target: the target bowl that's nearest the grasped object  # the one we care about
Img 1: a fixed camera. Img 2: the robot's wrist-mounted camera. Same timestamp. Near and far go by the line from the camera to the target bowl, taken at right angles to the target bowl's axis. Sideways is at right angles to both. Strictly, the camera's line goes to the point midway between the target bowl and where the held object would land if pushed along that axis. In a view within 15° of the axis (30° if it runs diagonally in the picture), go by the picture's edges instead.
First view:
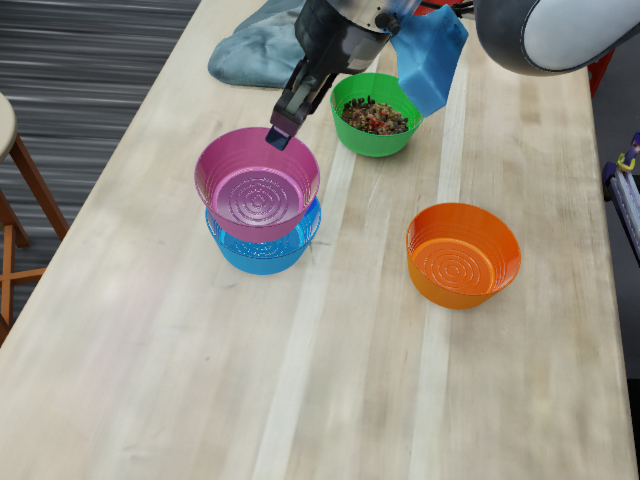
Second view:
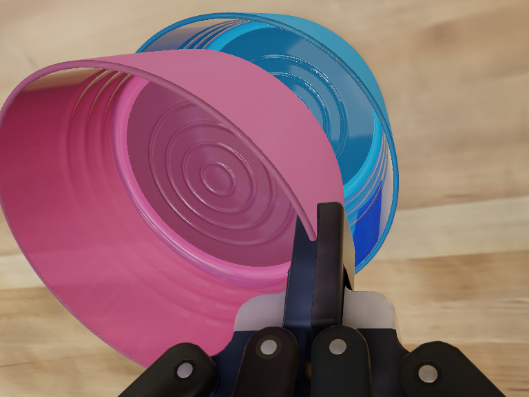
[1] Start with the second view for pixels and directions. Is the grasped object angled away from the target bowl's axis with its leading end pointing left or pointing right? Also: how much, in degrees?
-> 2° right
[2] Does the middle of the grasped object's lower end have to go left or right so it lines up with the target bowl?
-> right
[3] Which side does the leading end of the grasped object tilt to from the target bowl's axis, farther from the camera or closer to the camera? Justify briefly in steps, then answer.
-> Leading end at (222, 173)
50 mm back along its center line: (143, 253)
If it were straight, that would be at (155, 250)
The difference has a component of 10.3 px farther from the camera
At about 2.26 px/mm, that's 10.3 / 2.26 = 4.6 mm
Its rear end leans asin(4.6 / 50) = 5° that way, so its leading end points closer to the camera
Answer: closer
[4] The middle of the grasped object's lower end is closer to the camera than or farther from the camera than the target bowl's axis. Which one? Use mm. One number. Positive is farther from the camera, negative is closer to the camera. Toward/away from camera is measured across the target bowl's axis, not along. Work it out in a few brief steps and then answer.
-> The second view: leading end at (222, 173), target bowl at (244, 170)
The first view: leading end at (258, 204), target bowl at (263, 211)
Let g be the gap along the axis, d the offset away from the second view's camera, and s the offset to the right in the second view
s ≈ -5.4 mm
In the second view it looks 5.9 mm out along the axis: 0.59 g + 0.81 d + 0.02 s = 5.9
In the first view it looks 7.5 mm out along the axis: 0.64 g - 0.72 d + 0.27 s = 7.5
Solving: g = 12.3 mm, d = -1.5 mm
Answer: -1.5
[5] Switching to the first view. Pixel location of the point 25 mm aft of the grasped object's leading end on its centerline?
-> (258, 189)
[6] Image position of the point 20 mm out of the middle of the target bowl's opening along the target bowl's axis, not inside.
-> (263, 198)
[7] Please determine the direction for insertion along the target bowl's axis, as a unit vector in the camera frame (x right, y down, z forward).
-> [-0.09, 0.61, 0.79]
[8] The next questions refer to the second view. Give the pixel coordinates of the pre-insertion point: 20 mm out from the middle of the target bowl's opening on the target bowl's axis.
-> (223, 195)
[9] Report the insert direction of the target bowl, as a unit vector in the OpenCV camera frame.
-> [0.35, -0.49, 0.80]
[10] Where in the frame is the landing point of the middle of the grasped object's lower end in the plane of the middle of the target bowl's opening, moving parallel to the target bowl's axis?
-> (235, 158)
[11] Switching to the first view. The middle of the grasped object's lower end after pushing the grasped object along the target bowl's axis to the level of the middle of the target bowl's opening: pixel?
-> (258, 211)
